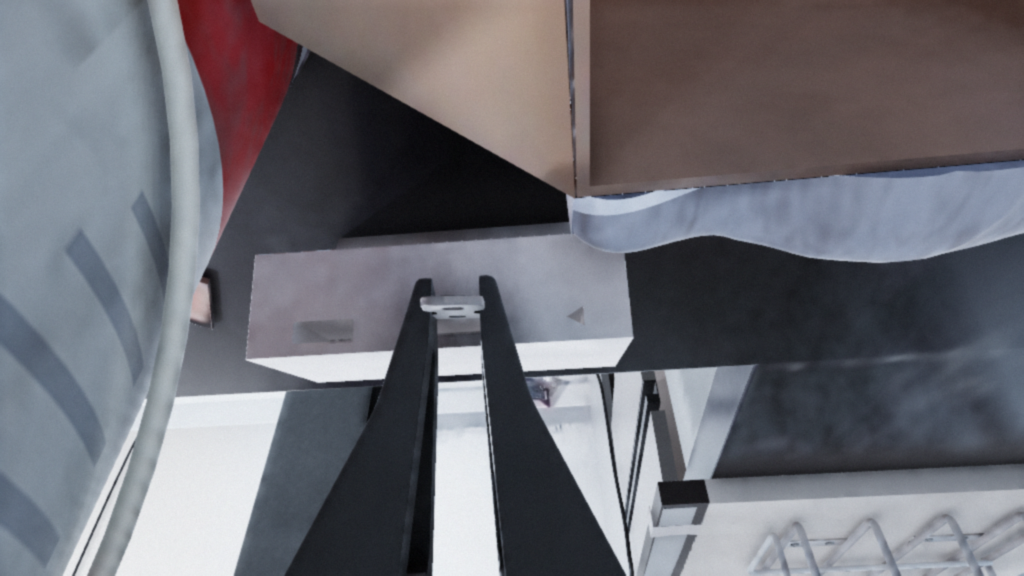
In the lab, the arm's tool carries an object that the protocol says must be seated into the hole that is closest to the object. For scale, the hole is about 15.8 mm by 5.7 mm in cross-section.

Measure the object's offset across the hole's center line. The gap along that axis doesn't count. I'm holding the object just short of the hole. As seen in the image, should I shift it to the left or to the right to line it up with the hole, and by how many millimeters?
To the left, 3.2 mm

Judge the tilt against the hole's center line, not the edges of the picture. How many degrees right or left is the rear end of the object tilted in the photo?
8° right.

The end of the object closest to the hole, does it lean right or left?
It leans left.

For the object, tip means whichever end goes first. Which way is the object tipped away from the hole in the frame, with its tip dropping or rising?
rising

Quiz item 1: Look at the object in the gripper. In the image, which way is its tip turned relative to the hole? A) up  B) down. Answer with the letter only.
A

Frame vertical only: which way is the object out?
Toward the top
